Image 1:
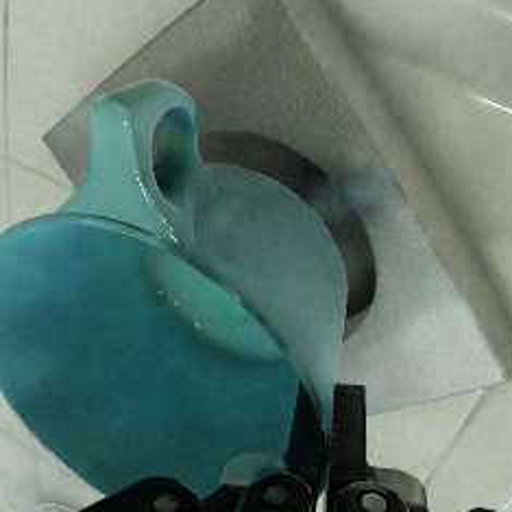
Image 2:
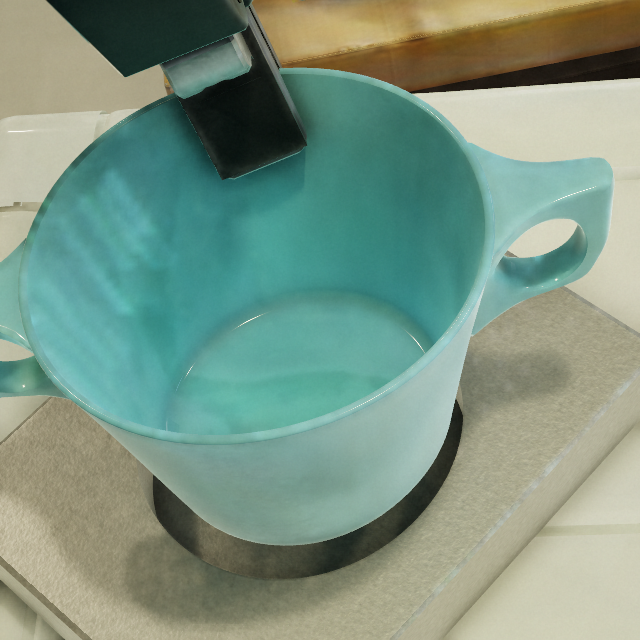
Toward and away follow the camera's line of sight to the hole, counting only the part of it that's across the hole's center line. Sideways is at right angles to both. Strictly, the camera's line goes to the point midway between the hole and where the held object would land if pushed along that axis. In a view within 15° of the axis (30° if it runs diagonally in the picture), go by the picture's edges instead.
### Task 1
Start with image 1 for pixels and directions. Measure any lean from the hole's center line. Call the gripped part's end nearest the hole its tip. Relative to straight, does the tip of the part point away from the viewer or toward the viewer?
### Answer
away

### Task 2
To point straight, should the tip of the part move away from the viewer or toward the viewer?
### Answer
toward

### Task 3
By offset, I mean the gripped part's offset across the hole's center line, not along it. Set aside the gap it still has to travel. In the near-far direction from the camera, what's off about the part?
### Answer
It's too far from the camera.

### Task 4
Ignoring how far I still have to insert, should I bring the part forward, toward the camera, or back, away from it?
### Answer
I should bring it forward.

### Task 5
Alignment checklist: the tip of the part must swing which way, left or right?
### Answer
right

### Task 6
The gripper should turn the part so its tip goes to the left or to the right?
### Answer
So the tip goes to the right.
